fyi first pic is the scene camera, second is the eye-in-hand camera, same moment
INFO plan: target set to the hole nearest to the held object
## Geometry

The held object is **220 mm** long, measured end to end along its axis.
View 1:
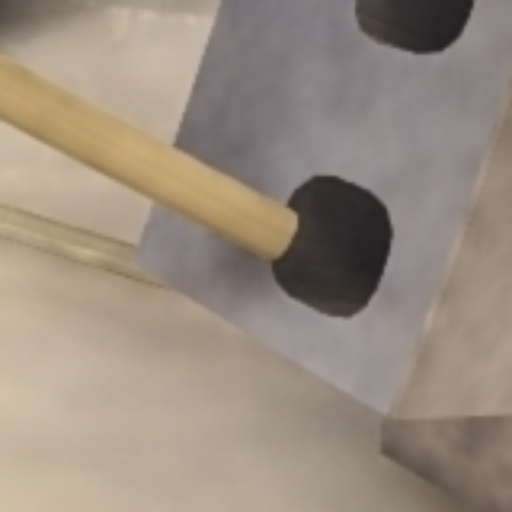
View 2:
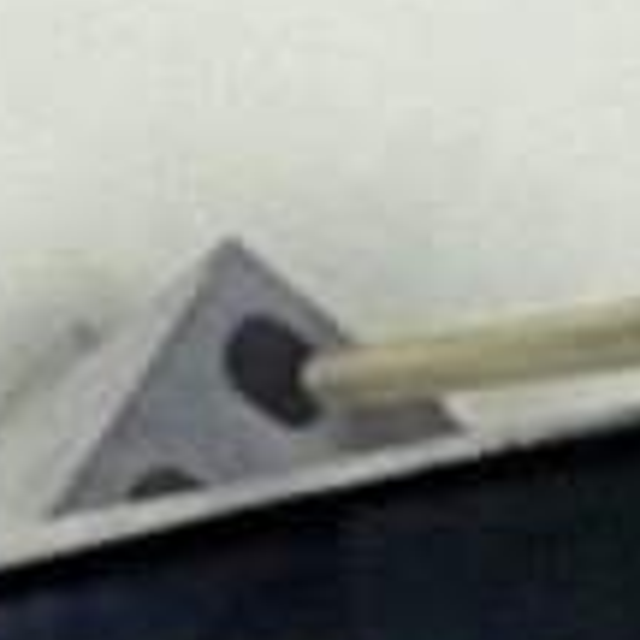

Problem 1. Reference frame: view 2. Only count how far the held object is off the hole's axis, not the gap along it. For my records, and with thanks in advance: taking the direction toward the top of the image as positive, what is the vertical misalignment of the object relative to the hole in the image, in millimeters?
-3 mm
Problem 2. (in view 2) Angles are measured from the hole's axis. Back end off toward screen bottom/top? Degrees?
Toward screen bottom, 18°
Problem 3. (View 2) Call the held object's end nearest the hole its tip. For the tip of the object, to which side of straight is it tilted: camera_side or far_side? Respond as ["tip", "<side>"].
["tip", "far_side"]
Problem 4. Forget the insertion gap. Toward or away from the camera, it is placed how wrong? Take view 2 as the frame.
Too far away from the camera
